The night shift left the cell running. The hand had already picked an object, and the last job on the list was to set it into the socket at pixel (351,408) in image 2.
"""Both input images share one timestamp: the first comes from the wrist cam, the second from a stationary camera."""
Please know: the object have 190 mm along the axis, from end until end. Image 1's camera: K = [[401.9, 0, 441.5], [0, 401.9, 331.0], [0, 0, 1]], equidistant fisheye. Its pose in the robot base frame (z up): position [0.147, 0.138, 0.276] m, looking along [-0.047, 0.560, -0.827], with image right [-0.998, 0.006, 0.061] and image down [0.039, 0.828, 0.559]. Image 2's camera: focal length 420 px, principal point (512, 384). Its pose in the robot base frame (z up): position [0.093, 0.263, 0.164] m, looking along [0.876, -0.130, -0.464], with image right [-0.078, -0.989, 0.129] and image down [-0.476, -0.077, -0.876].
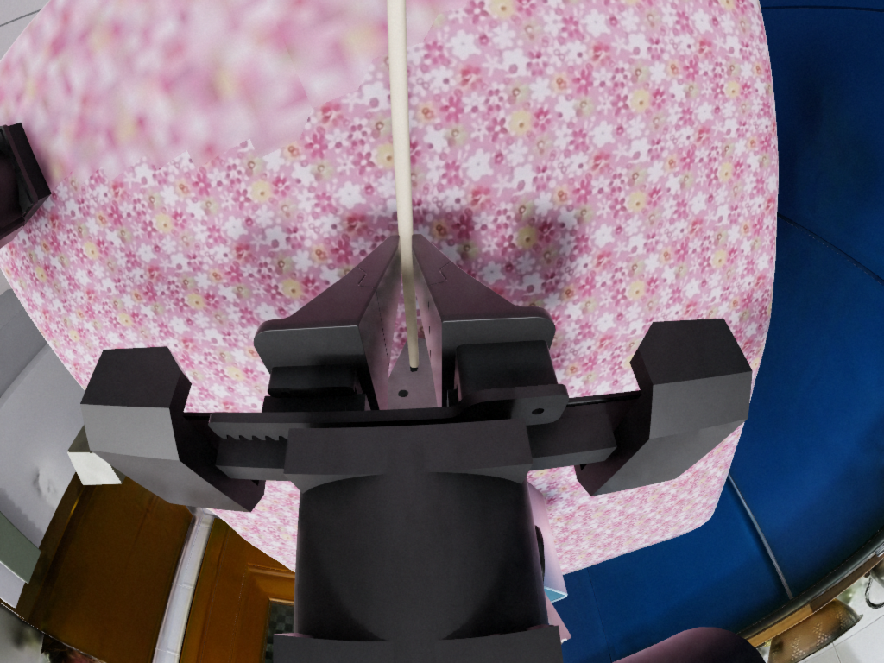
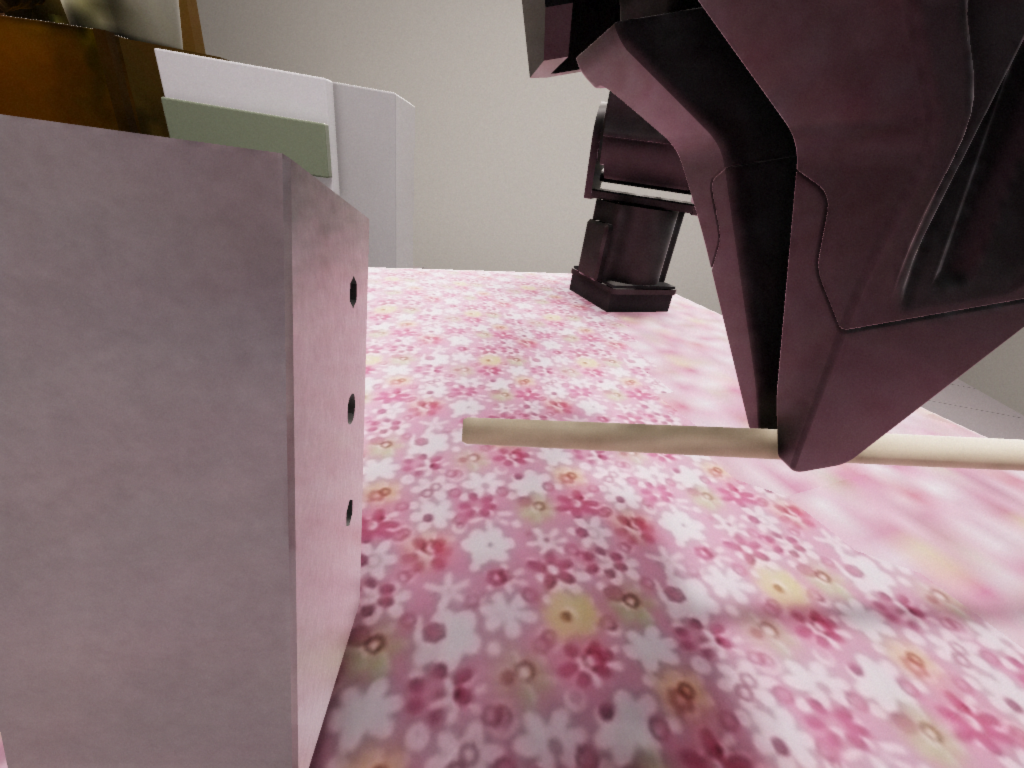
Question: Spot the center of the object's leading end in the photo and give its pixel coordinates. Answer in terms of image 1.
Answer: (414, 365)
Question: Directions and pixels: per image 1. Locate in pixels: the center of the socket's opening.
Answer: (403, 393)
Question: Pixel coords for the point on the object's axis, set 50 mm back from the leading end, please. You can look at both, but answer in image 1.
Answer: (408, 273)
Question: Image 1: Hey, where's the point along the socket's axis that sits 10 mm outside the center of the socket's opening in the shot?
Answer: (401, 379)
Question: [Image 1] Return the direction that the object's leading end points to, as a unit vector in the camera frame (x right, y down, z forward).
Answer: [0.01, 0.82, 0.57]
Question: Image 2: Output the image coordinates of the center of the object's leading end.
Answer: (462, 430)
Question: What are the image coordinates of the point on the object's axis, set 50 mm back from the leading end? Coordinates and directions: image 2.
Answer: (733, 442)
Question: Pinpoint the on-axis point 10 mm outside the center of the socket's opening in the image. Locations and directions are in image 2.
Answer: (408, 412)
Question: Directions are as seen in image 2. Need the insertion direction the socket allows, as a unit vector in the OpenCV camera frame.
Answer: [-0.99, -0.07, -0.15]
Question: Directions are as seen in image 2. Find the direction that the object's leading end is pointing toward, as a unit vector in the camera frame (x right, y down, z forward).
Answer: [-0.99, -0.06, -0.13]
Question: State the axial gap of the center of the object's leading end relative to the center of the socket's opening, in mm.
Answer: 19.8 mm
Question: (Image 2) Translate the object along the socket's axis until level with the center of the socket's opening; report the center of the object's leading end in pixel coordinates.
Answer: (340, 423)
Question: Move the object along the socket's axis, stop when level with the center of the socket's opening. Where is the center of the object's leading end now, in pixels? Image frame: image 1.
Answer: (417, 394)
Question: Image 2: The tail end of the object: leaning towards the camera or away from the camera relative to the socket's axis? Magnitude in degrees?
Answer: towards, 1 degree
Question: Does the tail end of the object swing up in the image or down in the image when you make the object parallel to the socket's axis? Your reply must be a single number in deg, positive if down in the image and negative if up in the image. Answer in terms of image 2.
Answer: 0
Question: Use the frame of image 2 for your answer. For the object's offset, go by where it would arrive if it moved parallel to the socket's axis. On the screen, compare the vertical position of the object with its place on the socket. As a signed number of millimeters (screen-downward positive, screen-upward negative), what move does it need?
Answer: -2.6 mm
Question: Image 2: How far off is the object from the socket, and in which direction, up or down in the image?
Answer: 2.6 mm down
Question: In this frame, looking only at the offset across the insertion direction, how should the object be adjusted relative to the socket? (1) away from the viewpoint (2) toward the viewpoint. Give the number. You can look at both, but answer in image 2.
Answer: 1
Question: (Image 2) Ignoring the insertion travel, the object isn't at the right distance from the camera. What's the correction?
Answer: Move it farther from the camera.
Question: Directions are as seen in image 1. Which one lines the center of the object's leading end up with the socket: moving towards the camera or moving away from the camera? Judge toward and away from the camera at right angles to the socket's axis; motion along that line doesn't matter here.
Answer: away
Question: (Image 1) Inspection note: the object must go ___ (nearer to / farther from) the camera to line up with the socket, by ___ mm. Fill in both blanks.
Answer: Farther from, 2.1 mm
